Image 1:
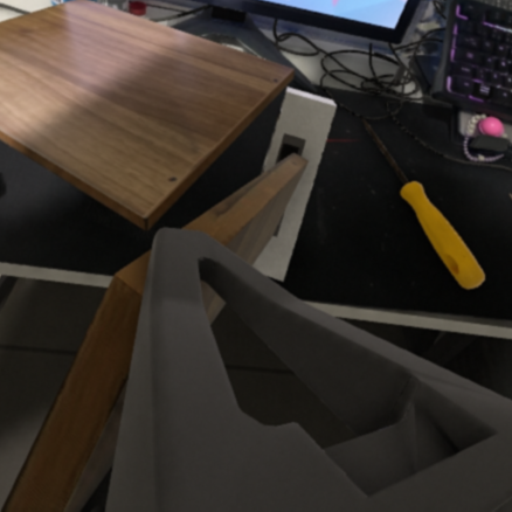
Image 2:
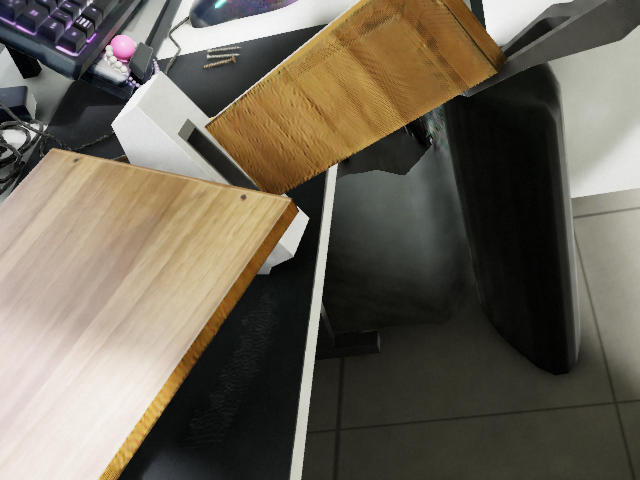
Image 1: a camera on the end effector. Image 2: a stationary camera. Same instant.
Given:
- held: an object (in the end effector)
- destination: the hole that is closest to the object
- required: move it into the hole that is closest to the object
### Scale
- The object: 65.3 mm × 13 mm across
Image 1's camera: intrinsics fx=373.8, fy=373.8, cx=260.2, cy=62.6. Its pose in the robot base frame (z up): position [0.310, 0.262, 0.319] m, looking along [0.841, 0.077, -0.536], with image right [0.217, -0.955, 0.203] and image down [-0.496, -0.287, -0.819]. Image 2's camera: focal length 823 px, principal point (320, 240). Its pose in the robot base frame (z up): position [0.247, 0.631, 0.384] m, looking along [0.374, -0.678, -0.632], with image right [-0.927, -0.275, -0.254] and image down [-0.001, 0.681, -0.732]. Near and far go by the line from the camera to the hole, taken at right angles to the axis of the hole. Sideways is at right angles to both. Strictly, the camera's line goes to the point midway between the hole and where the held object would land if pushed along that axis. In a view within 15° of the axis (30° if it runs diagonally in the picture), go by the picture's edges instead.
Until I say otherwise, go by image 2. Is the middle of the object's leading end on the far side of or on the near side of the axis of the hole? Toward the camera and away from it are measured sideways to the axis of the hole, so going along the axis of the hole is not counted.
far side
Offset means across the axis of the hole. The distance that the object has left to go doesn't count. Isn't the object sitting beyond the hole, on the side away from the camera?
Yes
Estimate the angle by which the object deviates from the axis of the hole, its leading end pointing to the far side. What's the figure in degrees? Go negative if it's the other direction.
13.8
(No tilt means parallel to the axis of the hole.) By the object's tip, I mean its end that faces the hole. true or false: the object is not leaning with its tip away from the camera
false
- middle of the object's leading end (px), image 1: (282, 195)
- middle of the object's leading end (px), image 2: (243, 158)
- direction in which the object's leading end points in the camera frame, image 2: [-0.56, 0.25, 0.79]
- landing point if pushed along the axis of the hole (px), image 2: (228, 167)
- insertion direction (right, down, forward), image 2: [-0.71, 0.33, 0.62]
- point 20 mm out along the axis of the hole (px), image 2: (246, 156)
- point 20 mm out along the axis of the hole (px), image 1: (279, 196)
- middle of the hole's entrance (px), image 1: (280, 185)
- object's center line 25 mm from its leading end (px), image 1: (274, 204)
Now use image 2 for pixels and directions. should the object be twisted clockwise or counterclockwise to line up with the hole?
counterclockwise
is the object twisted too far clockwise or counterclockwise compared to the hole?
clockwise
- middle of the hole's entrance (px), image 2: (226, 168)
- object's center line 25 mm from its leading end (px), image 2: (262, 146)
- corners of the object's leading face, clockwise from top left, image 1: (293, 152), (309, 160), (270, 239), (255, 230)
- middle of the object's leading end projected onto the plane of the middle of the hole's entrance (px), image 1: (282, 187)
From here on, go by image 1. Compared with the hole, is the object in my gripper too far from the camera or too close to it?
It's too far from the camera.
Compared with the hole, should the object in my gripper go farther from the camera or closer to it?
It should go closer to the camera.
